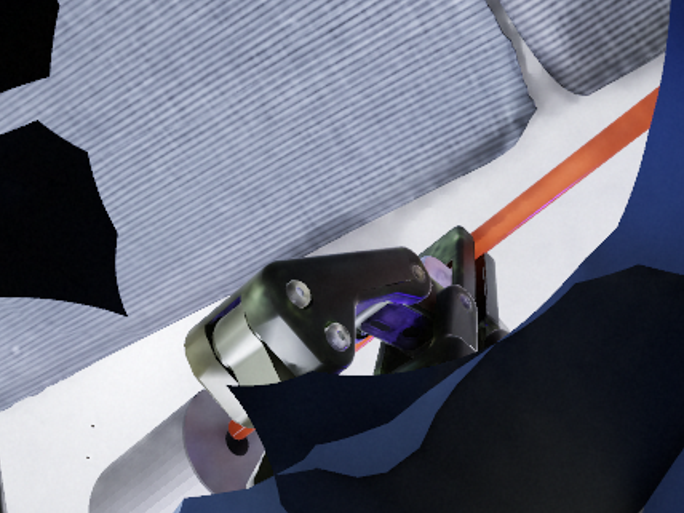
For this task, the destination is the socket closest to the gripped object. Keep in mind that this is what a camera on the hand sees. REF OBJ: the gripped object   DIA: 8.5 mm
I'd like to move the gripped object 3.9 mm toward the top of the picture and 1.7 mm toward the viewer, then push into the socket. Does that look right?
No. That move goes the wrong way. Move the gripped object 3.9 mm toward the bottom of the picture and 1.7 mm toward the viewer. Then push it straight in.
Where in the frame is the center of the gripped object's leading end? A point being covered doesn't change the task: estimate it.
[236, 429]
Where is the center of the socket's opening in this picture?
[237, 441]
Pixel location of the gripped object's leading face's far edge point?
[243, 424]
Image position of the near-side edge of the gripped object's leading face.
[230, 434]
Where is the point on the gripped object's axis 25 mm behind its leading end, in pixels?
[279, 396]
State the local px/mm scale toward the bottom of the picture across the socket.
2.6
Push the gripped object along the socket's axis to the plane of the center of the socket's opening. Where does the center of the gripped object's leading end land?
[234, 431]
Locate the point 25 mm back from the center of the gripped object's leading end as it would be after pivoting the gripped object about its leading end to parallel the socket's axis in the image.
[279, 396]
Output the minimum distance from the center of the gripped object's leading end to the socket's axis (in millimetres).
4.2
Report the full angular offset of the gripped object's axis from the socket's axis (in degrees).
0
